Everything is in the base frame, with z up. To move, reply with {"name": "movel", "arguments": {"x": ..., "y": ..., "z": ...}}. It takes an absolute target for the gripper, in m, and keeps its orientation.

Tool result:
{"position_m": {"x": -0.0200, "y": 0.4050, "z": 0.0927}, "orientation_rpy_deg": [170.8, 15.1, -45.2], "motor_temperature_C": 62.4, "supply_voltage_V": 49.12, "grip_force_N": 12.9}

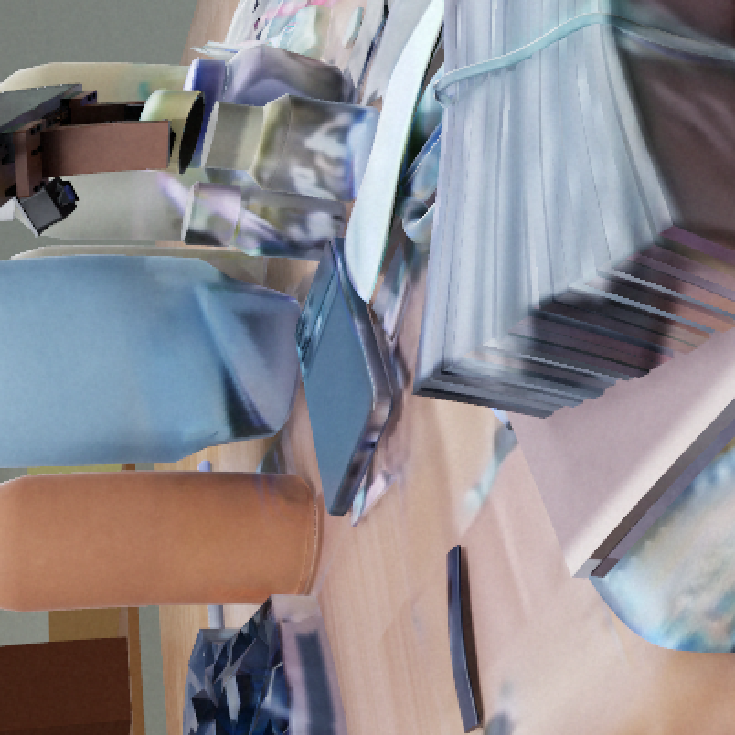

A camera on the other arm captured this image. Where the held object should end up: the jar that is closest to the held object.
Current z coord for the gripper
0.0927
